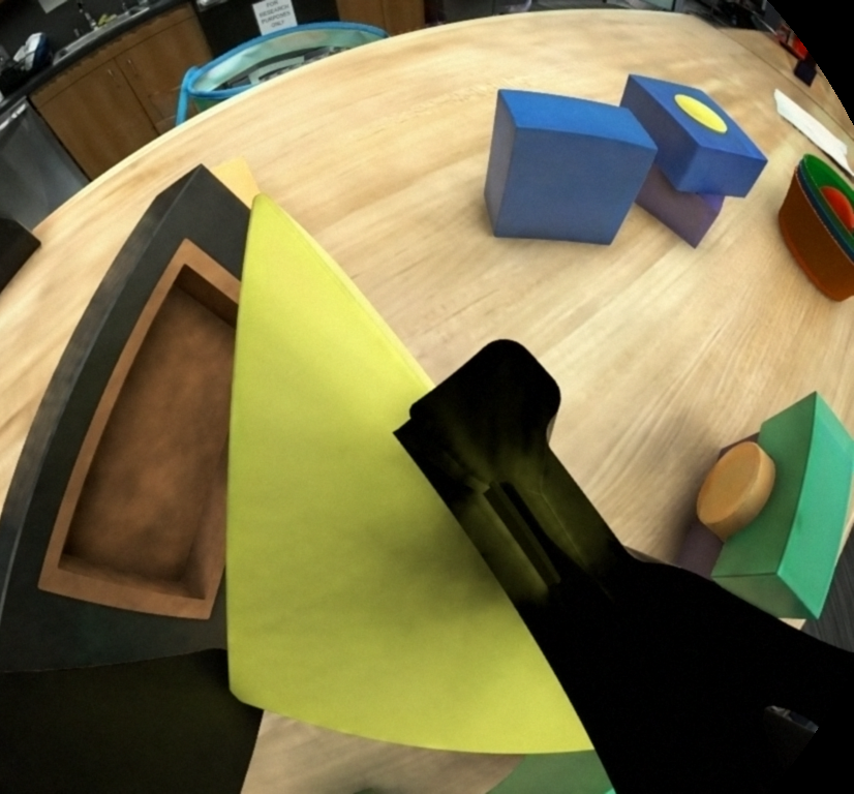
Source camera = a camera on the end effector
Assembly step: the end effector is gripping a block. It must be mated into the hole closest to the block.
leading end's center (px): x=282, y=459
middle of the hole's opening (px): x=187, y=442
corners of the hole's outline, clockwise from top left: x=183, y=261, x=292, y=347, x=204, y=600, x=56, y=571
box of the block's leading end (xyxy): [226, 190, 332, 699]
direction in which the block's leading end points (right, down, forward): [-0.96, -0.12, 0.24]

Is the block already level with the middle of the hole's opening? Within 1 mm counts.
no
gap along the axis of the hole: 36 mm
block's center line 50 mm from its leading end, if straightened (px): x=619, y=508
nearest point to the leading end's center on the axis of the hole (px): x=295, y=466
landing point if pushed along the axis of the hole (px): x=175, y=436

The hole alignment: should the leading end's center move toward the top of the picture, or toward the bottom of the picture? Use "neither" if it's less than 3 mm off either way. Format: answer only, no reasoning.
neither

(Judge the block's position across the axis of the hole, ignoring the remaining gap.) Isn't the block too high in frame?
Yes

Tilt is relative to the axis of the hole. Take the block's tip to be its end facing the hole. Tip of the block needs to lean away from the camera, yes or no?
Yes

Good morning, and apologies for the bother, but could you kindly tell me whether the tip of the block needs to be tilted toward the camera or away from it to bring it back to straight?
Away

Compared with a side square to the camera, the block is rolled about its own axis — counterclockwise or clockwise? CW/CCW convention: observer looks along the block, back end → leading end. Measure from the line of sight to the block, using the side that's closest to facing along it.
counterclockwise

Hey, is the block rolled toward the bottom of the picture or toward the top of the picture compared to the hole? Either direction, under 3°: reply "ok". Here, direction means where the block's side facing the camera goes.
down

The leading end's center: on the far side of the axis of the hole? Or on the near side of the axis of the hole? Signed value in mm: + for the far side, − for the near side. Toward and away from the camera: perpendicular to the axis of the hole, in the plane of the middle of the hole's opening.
-4

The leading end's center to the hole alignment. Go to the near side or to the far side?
far side
